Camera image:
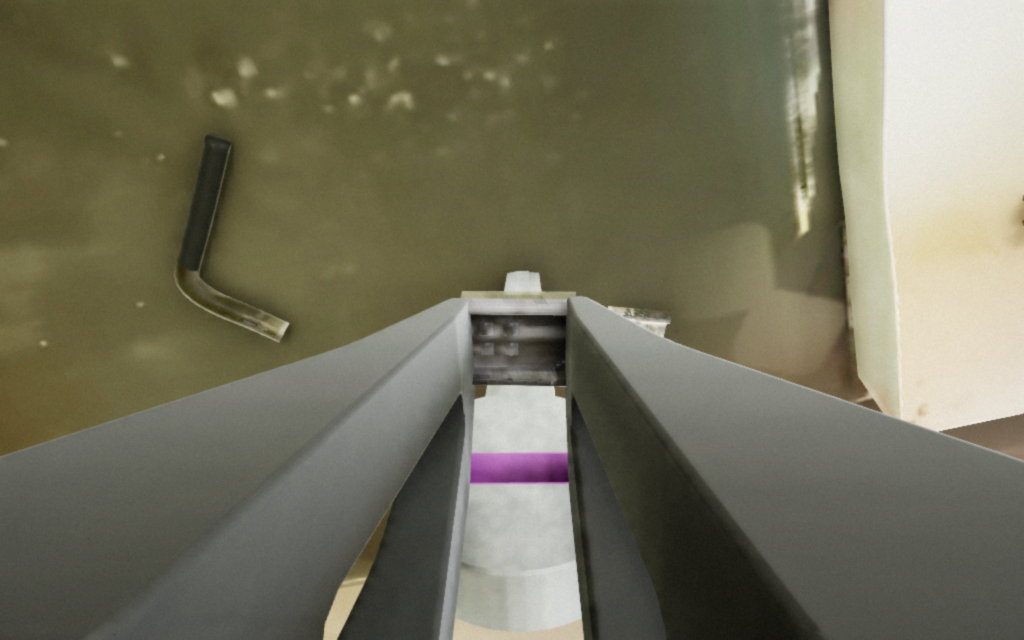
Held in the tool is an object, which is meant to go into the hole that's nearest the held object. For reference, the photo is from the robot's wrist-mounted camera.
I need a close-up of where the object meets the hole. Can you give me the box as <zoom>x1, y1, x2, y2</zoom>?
<zoom>310, 280, 660, 630</zoom>
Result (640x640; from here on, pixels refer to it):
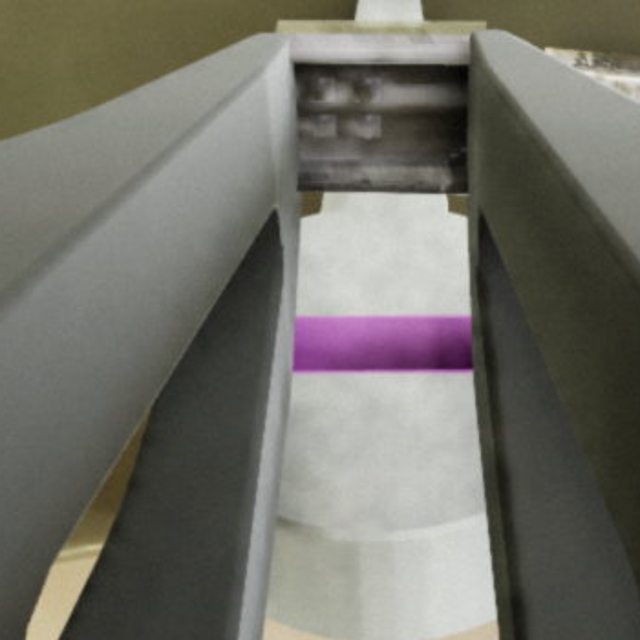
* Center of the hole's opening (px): [380, 343]
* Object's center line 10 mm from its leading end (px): [381, 72]
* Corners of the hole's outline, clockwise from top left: [282, 318], [481, 317], [485, 369], [275, 370]
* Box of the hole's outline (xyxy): [275, 317, 485, 370]
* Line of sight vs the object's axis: 54°
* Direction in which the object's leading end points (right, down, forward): [0.03, 0.86, 0.51]
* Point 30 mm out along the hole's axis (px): [370, 41]
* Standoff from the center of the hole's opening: 19 mm
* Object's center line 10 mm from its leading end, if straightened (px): [380, 73]
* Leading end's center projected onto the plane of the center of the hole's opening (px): [389, 362]
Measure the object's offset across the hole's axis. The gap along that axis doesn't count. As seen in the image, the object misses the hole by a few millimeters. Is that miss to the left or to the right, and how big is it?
To the right, 1 mm
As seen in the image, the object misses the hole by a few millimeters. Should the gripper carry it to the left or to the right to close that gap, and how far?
To the left, 1 mm
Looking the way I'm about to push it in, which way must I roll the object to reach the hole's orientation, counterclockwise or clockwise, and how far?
Counterclockwise, 3°.
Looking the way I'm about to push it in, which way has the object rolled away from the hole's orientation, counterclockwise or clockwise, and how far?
Clockwise, 3°.
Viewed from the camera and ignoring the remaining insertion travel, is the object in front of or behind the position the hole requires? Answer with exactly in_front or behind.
in_front
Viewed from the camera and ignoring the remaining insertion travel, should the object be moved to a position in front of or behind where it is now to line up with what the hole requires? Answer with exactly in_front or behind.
behind
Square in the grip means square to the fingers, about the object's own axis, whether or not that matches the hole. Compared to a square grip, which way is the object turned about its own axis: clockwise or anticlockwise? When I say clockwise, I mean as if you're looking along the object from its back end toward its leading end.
Clockwise
